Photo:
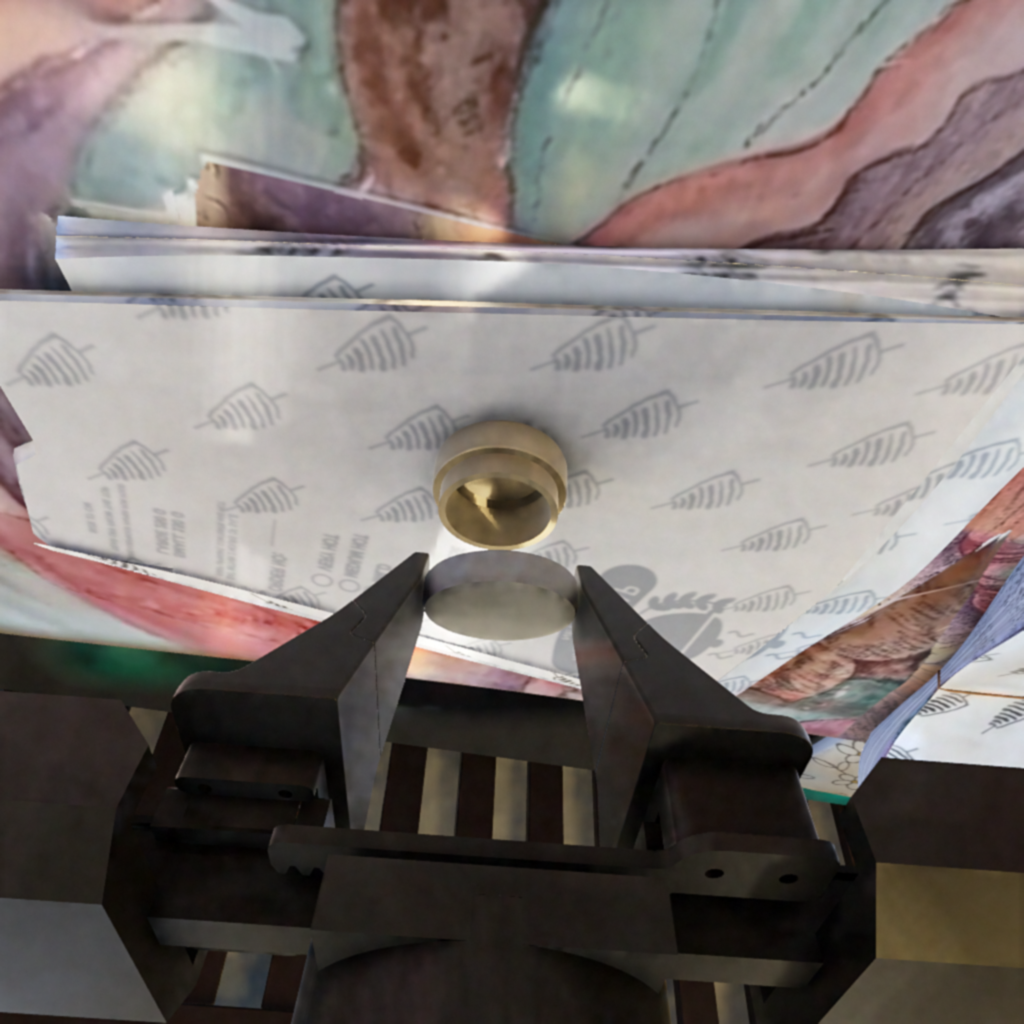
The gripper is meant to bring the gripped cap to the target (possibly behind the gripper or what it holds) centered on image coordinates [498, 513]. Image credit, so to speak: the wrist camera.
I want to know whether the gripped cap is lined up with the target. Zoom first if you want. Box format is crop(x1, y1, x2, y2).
crop(330, 410, 600, 680)
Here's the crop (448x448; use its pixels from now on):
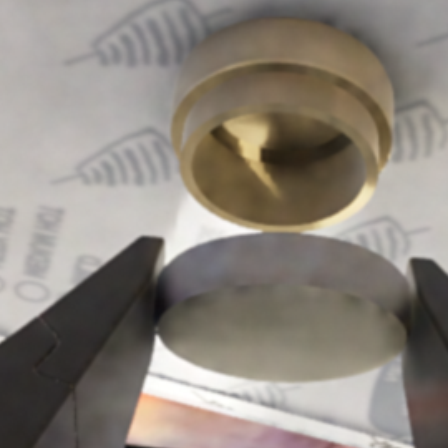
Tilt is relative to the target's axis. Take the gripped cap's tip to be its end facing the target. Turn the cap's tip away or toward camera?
away
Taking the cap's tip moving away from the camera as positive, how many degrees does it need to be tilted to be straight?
10°
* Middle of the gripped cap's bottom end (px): (283, 289)
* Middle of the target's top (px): (278, 172)
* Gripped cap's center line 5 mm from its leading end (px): (282, 319)
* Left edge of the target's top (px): (178, 166)
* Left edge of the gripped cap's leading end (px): (157, 284)
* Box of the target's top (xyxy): [179, 103, 379, 233]
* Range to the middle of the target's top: 20.2 cm
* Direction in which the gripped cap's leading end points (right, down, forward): [0.03, -0.86, 0.51]
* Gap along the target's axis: 24 mm
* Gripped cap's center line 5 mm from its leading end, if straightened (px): (282, 316)
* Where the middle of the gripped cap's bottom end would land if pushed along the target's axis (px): (289, 173)
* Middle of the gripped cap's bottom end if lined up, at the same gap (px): (271, 288)
